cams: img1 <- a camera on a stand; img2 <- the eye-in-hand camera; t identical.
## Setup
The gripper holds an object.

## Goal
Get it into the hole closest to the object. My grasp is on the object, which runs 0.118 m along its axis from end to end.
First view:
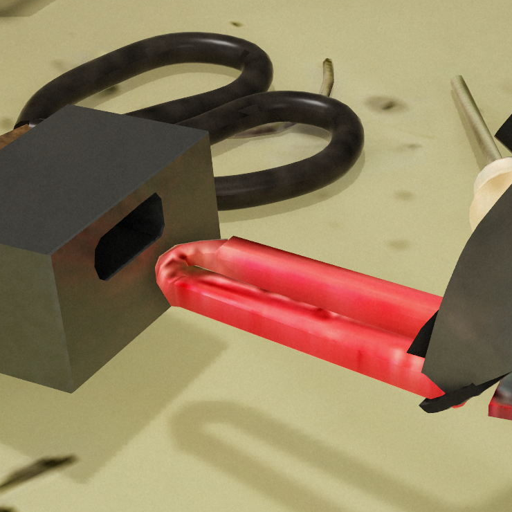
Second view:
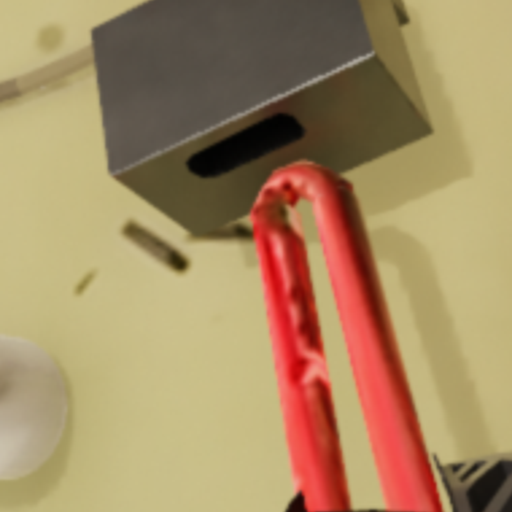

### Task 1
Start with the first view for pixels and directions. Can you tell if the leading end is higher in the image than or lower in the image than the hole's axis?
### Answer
Lower
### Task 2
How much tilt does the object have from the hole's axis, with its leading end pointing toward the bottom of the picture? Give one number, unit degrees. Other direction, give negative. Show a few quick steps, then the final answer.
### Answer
Leading end at (163, 260)
50 mm back along its center line: (370, 329)
If it were straight, that would be at (376, 311)
The difference has a component of 19.0 px toward the bottom of the picture
At about 5.15 px/mm, that's 19.0 / 5.15 = 3.7 mm
Its rear end leans asin(3.7 / 50) = 4° that way, so its leading end points toward the top of the picture
=> -4
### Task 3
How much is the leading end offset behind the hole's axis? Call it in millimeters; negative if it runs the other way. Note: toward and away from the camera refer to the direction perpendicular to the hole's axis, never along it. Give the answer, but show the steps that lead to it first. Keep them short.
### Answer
The first view: leading end at (163, 260), hole at (129, 237)
The second view: leading end at (292, 166), hole at (243, 147)
Let g be the gap along the axis, d the offset away from the first view's camera, and s the offset downward in the first view
s ≈ 3.0 mm
In the first view it looks 7.9 mm out along the axis: 0.83 g + 0.55 d = 7.9
In the second view it looks 8.6 mm across the axis (right is positive): 0.97 d - 0.22 s = 8.6
Solving: g = 3.2 mm, d = 9.5 mm
=> 9.5
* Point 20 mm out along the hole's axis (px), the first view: (212, 257)
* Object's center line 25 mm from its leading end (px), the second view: (315, 280)
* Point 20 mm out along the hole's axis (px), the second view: (261, 234)
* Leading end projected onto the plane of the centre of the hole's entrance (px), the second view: (289, 152)
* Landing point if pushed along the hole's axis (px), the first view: (150, 257)
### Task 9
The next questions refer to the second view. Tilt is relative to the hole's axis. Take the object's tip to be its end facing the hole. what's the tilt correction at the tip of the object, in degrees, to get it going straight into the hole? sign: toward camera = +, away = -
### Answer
-4°
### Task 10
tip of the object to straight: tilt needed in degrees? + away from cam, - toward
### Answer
+4°
